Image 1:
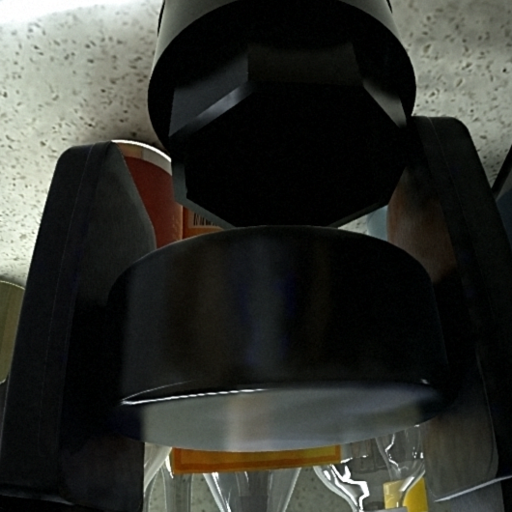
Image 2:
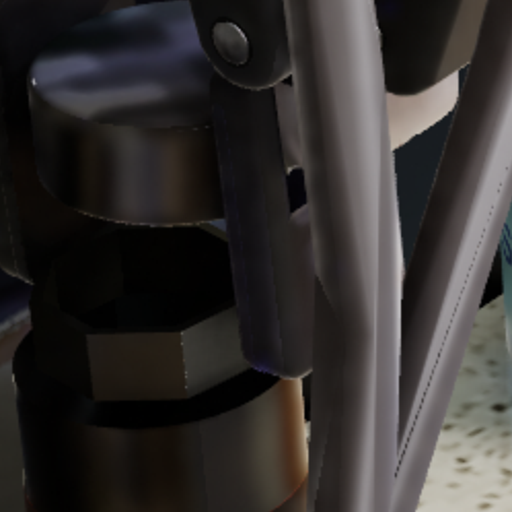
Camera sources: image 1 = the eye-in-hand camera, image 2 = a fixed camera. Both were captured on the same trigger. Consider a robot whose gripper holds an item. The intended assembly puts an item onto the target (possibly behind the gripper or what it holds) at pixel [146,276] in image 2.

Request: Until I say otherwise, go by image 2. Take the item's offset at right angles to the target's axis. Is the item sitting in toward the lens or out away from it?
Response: out
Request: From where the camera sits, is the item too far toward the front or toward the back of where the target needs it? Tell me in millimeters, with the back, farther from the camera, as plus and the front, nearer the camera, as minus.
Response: +1 mm
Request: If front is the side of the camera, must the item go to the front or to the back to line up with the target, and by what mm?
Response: To the front, 1 mm.
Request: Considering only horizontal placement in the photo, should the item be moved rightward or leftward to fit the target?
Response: It should be moved leftward.
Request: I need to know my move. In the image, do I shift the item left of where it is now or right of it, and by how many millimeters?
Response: Left of it, 5 mm
